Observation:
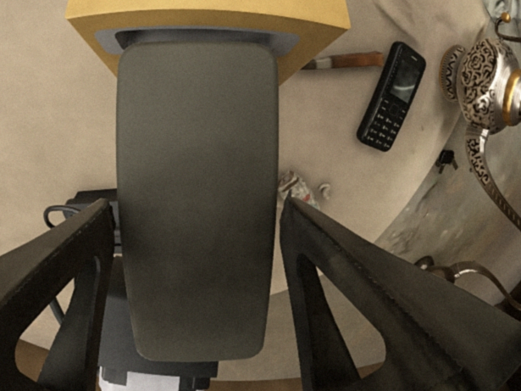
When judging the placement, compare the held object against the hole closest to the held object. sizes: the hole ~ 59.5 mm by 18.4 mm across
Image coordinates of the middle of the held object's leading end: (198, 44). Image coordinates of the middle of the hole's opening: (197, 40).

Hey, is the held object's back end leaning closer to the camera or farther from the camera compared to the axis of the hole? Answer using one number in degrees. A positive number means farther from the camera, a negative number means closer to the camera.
+4

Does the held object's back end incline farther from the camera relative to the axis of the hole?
yes

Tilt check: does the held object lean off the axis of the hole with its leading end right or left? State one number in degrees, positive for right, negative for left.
0

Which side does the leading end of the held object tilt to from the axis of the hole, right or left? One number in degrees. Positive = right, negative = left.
0

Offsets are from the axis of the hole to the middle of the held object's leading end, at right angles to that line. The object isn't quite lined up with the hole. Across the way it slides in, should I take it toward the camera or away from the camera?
away

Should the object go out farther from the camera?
Yes
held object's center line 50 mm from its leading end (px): (197, 188)
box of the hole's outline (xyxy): [111, 31, 283, 54]
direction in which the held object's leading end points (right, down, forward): [0.00, -0.99, -0.11]
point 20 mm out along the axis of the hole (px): (196, 90)
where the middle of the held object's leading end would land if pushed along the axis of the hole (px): (198, 34)
